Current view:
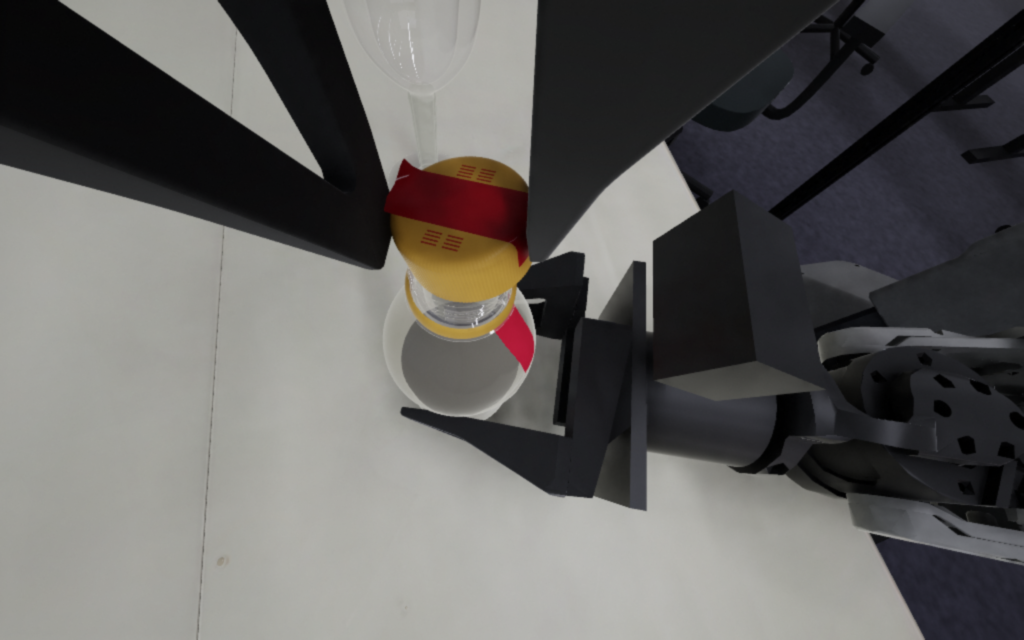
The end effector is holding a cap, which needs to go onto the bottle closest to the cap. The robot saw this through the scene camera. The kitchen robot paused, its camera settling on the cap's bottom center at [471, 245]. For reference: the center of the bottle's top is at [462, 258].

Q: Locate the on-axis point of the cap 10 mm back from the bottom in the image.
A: [462, 215]

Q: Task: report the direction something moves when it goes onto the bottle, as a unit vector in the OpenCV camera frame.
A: [-0.15, 0.38, 0.91]

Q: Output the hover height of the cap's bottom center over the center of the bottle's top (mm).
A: 5.5

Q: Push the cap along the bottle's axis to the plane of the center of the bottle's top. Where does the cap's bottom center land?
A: [471, 258]

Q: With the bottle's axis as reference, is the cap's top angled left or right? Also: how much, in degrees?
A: 13° left

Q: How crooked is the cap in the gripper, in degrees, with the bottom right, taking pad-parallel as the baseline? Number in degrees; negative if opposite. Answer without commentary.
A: 0

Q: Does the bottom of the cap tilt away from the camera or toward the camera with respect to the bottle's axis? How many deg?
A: 2° toward

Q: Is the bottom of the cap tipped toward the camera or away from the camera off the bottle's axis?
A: toward
